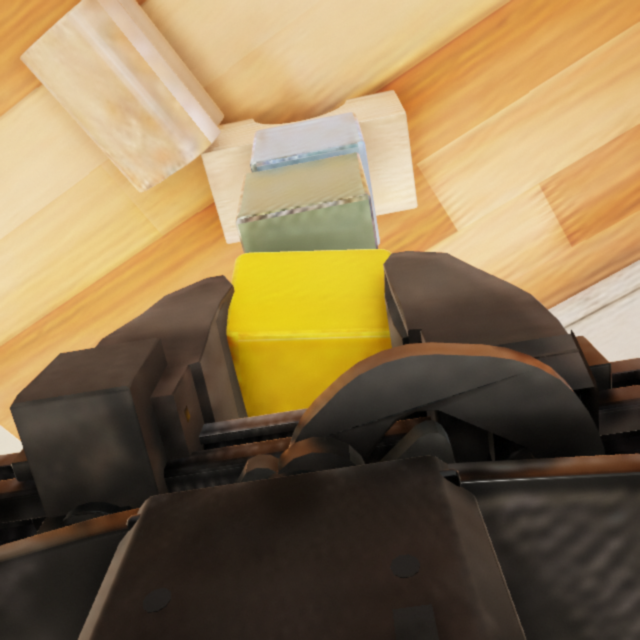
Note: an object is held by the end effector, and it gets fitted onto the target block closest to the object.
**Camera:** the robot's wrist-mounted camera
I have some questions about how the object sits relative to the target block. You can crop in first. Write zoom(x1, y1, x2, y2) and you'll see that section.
zoom(140, 60, 470, 390)
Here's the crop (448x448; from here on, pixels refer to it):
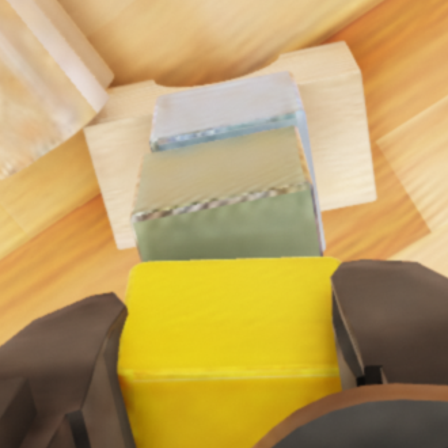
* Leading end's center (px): (238, 349)
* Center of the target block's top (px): (237, 280)
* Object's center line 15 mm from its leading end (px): (240, 408)
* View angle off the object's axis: 31 degrees
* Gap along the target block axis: 25 mm
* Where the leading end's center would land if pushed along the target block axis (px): (234, 272)
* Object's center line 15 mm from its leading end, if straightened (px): (241, 409)
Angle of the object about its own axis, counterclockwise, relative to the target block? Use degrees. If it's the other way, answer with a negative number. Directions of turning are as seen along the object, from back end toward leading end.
-10
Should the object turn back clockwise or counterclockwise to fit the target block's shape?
counterclockwise
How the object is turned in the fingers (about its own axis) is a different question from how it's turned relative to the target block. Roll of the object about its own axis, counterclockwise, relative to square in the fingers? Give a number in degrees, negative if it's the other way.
-9
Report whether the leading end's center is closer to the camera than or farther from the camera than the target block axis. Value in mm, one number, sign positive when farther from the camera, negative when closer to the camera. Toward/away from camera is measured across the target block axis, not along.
-2
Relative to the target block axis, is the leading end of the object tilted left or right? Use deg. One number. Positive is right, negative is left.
0
